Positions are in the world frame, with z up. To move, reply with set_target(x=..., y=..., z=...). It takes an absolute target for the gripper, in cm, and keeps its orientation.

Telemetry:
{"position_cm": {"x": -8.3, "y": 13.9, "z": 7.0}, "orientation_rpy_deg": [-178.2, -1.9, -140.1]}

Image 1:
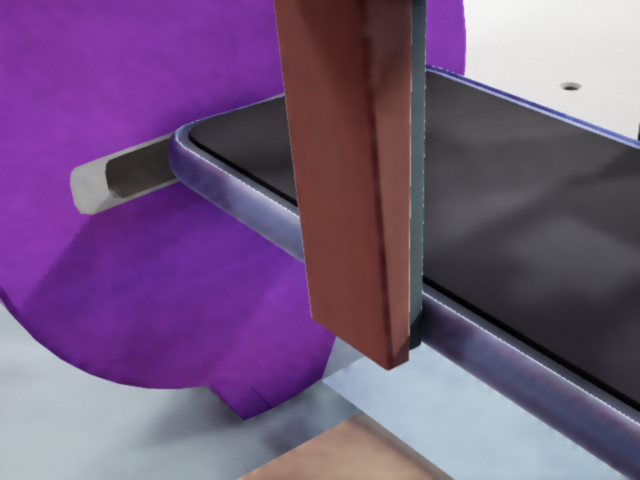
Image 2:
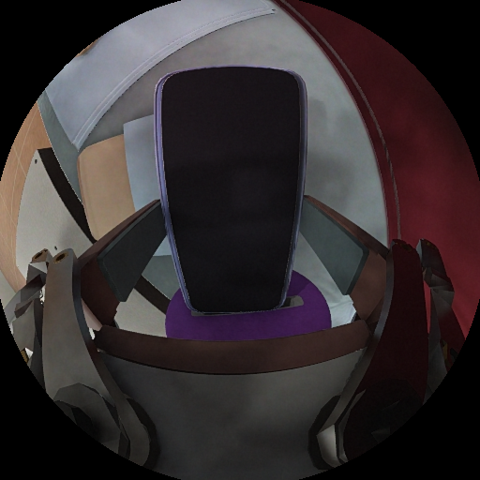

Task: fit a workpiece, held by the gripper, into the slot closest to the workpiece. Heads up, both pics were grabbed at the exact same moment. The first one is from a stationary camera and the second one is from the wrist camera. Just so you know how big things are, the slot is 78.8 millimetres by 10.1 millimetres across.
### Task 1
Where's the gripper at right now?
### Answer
{"x": -8.3, "y": 13.9, "z": 7.0}
